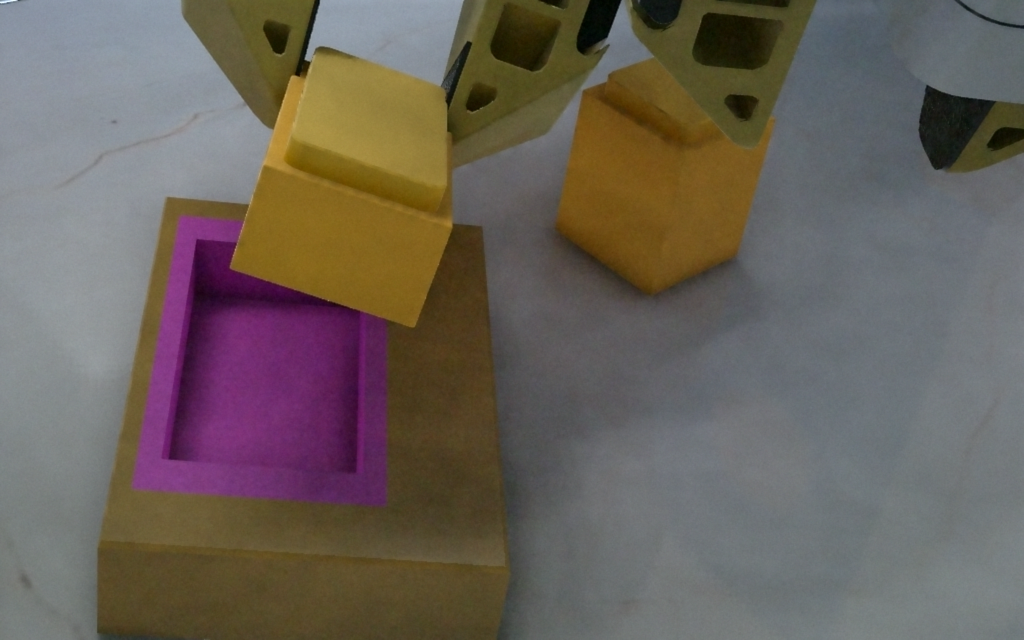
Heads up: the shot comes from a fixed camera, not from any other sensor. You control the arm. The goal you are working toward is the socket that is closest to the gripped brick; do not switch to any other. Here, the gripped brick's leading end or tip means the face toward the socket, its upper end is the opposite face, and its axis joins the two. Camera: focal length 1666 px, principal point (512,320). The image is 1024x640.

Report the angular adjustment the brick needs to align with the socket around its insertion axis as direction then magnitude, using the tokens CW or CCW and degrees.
CCW 4.7
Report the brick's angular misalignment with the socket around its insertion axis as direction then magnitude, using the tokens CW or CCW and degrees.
CW 4.7
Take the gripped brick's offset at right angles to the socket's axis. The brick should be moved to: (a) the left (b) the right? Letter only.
a
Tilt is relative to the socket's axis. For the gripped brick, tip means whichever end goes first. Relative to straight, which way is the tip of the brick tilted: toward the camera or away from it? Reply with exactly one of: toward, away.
toward
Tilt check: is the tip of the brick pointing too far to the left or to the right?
left
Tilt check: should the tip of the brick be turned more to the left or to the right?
right
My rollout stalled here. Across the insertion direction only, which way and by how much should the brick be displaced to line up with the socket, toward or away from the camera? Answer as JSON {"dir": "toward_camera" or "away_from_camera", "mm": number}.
{"dir": "toward_camera", "mm": 2.8}
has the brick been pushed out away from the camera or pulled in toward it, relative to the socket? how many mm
pushed out away from the camera, 2.8 mm
